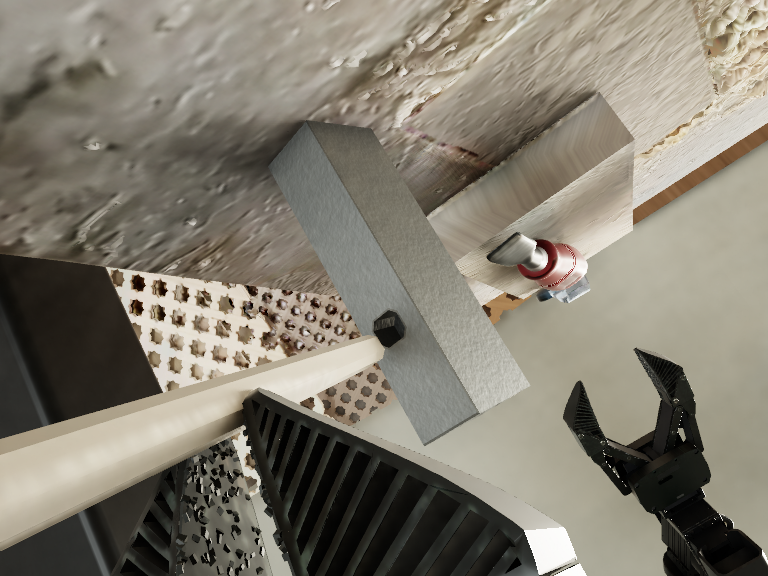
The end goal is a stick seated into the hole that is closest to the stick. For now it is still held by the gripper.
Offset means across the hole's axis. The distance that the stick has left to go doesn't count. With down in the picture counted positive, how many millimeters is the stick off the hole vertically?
5.0 mm

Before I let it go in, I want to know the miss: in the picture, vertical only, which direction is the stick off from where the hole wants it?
Down

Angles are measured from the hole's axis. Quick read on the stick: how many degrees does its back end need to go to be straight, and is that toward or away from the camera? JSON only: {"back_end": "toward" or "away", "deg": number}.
{"back_end": "away", "deg": 26}
